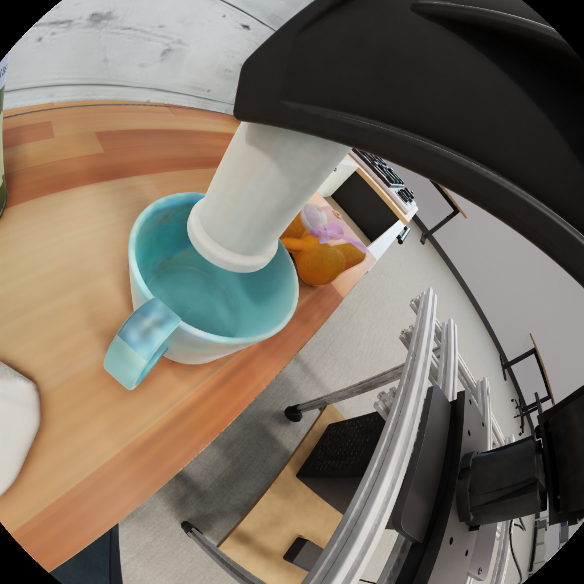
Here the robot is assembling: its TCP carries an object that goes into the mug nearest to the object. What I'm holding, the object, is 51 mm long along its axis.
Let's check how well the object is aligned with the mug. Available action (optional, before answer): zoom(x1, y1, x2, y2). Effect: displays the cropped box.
zoom(90, 120, 430, 460)
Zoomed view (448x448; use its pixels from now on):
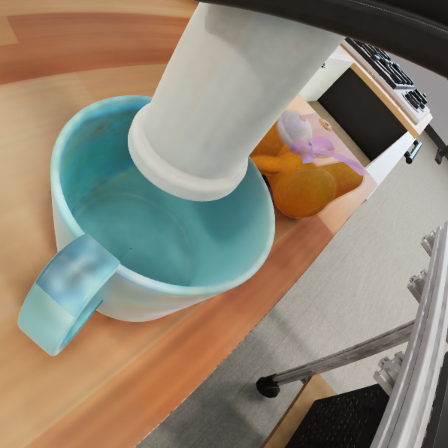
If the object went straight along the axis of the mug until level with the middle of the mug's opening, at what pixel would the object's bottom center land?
x=179, y=162
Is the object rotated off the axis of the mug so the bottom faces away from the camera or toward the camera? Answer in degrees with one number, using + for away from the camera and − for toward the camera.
3
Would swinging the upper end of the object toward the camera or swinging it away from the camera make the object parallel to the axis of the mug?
Away
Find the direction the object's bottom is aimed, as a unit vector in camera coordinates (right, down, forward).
[-0.53, 0.51, 0.68]
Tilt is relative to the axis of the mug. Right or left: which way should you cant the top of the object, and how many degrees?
Right, 3 degrees
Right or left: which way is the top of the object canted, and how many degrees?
Left, 3 degrees
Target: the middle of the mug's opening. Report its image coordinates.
x=176, y=175
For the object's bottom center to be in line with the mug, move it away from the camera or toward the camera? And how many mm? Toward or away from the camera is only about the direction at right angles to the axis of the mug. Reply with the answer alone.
Toward, 5.0 mm
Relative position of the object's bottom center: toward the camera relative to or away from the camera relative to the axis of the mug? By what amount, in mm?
Away, 5.0 mm
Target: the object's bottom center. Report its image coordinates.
x=186, y=152
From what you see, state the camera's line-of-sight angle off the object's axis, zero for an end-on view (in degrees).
49°
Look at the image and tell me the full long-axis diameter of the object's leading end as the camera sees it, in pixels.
121 px
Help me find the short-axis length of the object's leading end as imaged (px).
82 px
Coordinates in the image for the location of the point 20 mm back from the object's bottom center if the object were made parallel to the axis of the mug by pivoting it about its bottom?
x=229, y=90
